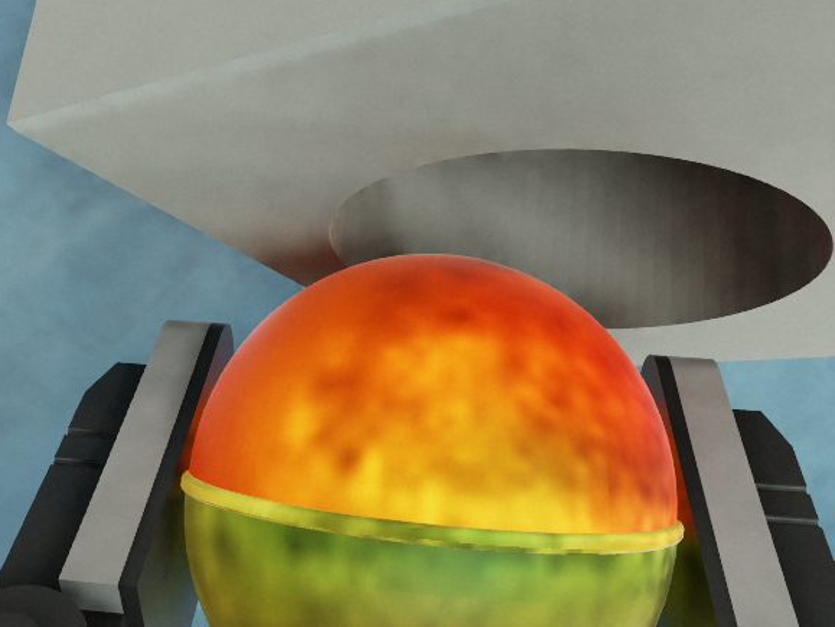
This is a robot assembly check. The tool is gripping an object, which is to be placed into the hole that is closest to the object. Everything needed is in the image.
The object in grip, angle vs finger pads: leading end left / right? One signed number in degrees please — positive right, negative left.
+1
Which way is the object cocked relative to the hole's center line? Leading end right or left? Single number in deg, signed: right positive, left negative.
+1
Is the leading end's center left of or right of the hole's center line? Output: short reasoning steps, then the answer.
Leading end at [449, 257], hole at [567, 259]
Gap along the axis ≈ 1.9 mm
Pushed straight in, it lands at [450, 239]
Its miss has a component of 118.3 px left
Scale that way ≈ 9.59 px/mm
Offset = 118.3 / 9.59 = 12.3 mm
Answer: left
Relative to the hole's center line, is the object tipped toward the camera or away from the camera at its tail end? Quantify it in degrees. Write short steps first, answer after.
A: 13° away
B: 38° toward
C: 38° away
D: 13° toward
If it were straight, the object would be seen about 70° from end-on
It's seen about 83° from end-on
Its tail end leans 83 - 70 = 13° away from the camera, so its leading end points toward the camera
Answer: A
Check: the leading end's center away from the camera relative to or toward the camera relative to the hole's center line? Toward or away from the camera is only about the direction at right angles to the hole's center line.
toward
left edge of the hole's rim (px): [331, 245]
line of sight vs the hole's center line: 69°
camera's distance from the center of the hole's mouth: 10.6 cm
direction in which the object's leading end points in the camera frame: [0.09, -0.99, 0.09]
